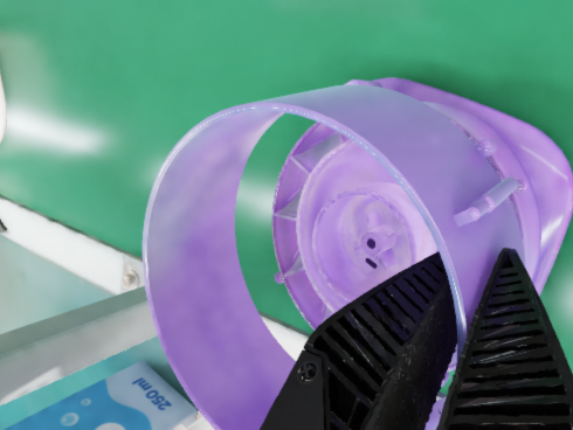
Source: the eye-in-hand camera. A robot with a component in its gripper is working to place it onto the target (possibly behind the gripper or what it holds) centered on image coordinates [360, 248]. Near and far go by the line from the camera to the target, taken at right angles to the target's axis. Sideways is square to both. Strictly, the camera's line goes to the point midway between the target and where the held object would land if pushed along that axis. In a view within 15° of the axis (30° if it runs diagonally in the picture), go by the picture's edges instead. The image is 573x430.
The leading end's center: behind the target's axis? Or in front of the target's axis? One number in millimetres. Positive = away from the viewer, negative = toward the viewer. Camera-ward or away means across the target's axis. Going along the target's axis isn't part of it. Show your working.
Leading end at [355, 251], target at [360, 248]
Gap along the axis ≈ 16.5 mm
Pushed straight on, it lands at [375, 241]
Its miss has a component of 17.1 px toward the viewer
Scale that way ≈ 2.04 px/mm
Offset = 17.1 / 2.04 = 8.4 mm
Answer: -8.4

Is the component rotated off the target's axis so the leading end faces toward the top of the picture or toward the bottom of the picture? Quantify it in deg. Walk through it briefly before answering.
Leading end at [355, 251]
30 mm back along its center line: [310, 278]
If it were straight, that would be at [310, 273]
The difference has a component of 4.3 px toward the bottom of the picture
At about 3.08 px/mm, that's 4.3 / 3.08 = 1.4 mm
Its tail end leans asin(1.4 / 30) = 3° that way, so its leading end points toward the top of the picture
Answer: 3° up

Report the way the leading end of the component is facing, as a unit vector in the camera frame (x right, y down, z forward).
[0.48, -0.12, 0.87]

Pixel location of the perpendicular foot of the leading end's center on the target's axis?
[339, 259]
